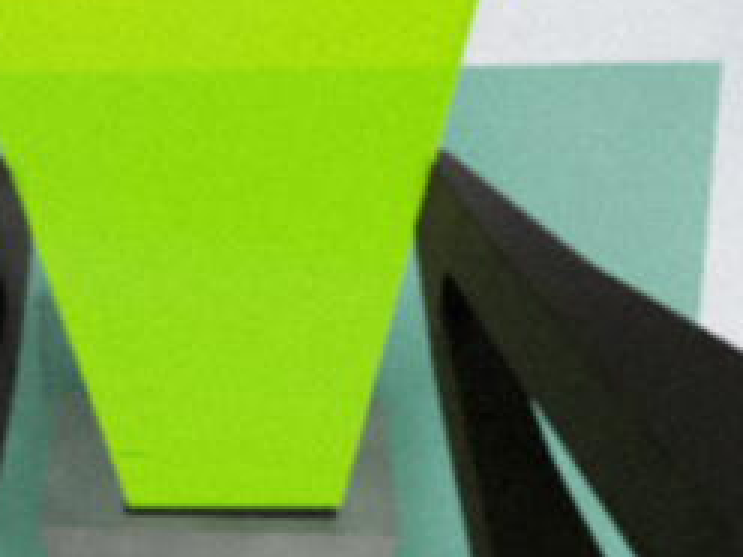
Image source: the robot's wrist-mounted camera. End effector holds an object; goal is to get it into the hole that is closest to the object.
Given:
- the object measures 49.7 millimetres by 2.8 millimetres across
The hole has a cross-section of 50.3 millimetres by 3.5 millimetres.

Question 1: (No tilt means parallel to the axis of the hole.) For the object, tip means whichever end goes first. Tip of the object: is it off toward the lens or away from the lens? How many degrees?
Away from the lens, 6.5°
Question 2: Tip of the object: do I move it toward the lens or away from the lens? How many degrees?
Toward the lens, 6.5°
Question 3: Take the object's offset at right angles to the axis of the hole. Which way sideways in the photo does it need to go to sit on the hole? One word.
left
